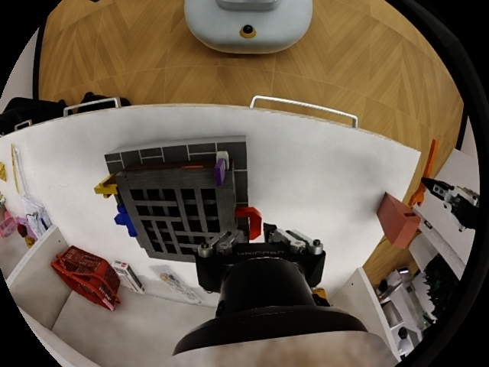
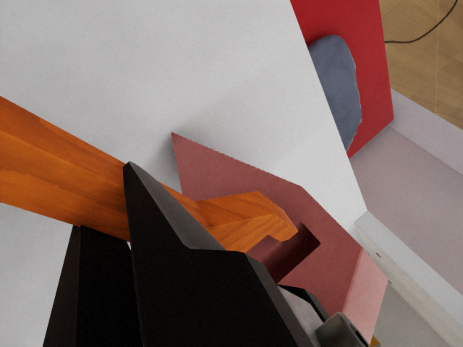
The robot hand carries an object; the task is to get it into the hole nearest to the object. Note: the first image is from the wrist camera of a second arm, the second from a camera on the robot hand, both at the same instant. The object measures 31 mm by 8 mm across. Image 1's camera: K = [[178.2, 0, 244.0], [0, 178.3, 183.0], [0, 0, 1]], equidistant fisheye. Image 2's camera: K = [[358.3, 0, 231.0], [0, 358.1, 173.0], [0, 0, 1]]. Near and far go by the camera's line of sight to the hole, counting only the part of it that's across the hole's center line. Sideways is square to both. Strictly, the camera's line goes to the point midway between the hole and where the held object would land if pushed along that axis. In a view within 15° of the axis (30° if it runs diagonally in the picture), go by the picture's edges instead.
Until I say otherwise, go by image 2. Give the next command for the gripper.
Roll the object 5.1° anticlockwise, as seen from its tail end. Then slide it straight in.

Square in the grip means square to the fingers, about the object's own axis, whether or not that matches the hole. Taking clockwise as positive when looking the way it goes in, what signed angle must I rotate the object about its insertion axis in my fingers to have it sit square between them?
-2.5°

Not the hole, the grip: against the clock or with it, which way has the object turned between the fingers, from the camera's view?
with

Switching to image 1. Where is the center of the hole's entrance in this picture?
[409, 214]

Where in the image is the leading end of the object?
[414, 205]

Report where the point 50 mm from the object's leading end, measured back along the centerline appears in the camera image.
[425, 178]

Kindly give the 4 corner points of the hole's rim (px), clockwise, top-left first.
[403, 213], [413, 212], [416, 215], [406, 216]

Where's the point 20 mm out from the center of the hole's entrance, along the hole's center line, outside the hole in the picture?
[414, 204]

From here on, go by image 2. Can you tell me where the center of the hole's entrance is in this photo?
[272, 267]

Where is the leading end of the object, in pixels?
[247, 255]

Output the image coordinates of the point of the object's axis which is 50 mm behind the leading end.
[109, 196]

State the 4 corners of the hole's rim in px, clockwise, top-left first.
[226, 288], [300, 220], [321, 243], [242, 314]

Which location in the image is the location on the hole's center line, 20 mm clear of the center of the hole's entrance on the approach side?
[244, 252]

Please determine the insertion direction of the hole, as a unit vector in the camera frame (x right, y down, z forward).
[0.47, 0.40, 0.78]

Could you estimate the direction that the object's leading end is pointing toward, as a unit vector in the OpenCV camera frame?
[0.50, 0.38, 0.78]

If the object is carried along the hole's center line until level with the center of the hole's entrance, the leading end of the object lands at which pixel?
[272, 267]

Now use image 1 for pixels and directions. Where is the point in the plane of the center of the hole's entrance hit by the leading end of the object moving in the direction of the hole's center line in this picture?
[410, 214]
